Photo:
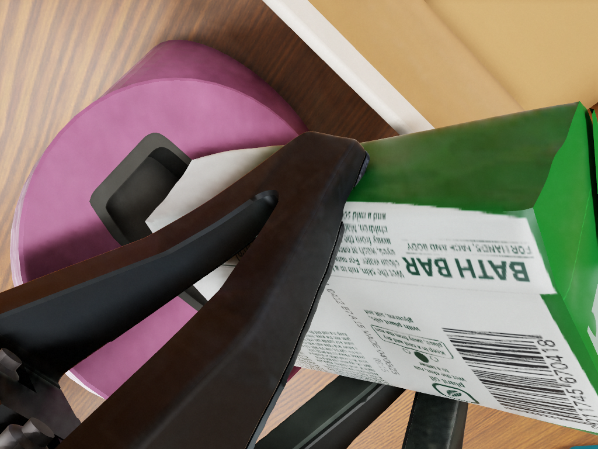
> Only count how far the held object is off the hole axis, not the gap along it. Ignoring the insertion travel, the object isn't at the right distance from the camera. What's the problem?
It's too close to the camera.
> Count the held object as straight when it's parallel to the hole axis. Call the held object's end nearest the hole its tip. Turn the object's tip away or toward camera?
away
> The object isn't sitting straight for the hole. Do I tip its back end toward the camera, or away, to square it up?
Toward
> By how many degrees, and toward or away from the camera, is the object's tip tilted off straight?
13 degrees, toward the camera.
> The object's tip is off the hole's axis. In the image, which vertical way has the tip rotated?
Up
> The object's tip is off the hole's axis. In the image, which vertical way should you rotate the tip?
Down
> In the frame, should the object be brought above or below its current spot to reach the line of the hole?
Above
